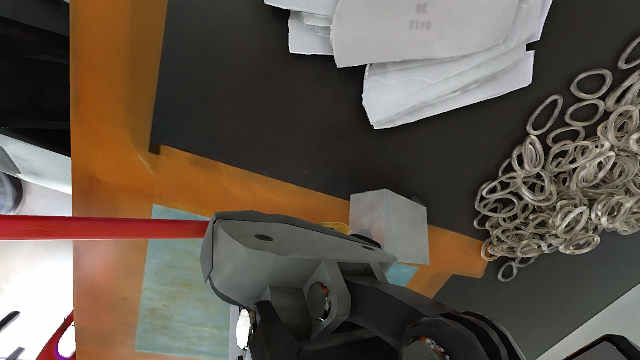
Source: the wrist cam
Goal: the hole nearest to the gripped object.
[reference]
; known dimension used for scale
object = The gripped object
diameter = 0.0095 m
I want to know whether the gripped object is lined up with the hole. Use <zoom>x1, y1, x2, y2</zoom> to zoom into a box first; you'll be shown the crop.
<zoom>310, 190, 410, 290</zoom>
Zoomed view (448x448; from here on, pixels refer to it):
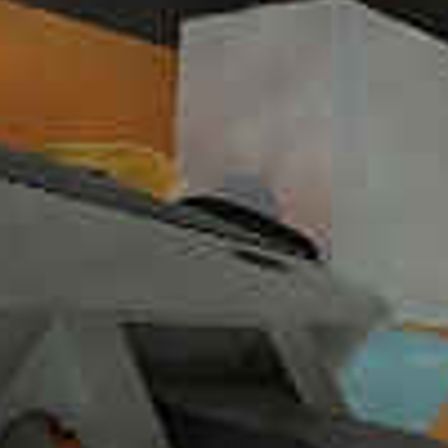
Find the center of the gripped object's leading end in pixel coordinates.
(187, 180)
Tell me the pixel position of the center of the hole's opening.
(241, 220)
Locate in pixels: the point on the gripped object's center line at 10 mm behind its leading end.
(138, 179)
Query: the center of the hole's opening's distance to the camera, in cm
14.8 cm
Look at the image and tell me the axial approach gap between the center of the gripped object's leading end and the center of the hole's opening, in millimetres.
8.2 mm
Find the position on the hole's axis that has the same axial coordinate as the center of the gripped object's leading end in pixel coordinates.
(204, 213)
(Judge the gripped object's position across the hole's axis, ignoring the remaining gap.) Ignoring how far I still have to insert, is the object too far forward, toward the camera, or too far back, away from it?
It's too far back.
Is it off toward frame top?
Yes
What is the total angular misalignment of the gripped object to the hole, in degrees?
8°
